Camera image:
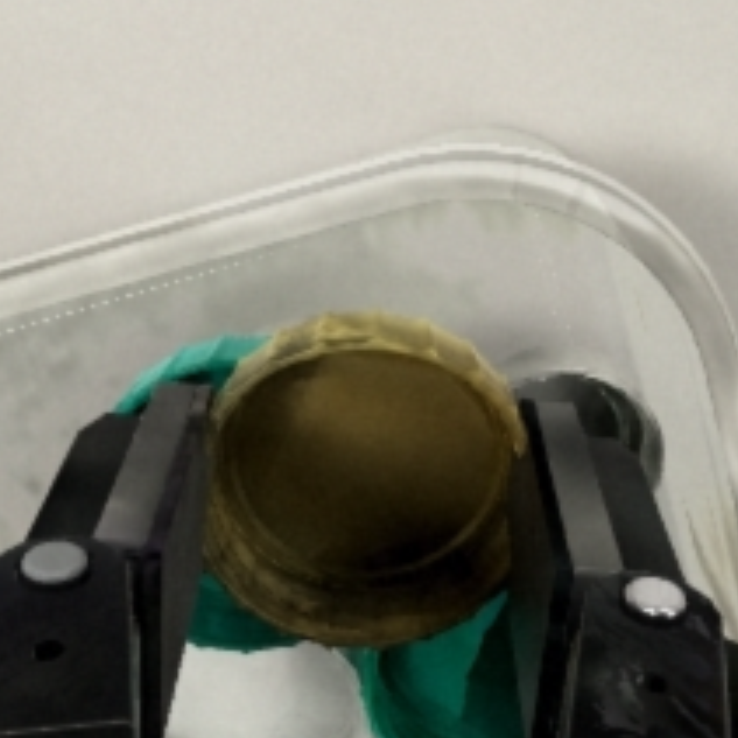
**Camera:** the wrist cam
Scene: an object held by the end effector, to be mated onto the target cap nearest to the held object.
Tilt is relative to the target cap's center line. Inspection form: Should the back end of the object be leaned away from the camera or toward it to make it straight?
The back end should be leaned 3.4° toward the camera.

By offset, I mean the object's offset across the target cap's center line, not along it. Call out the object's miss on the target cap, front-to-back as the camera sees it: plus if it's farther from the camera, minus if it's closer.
-10.9 mm

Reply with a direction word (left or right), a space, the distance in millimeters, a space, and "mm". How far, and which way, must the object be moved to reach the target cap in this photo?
left 14.2 mm

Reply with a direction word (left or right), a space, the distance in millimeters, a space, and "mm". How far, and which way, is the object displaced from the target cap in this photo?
right 14.2 mm

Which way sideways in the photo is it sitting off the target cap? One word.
right
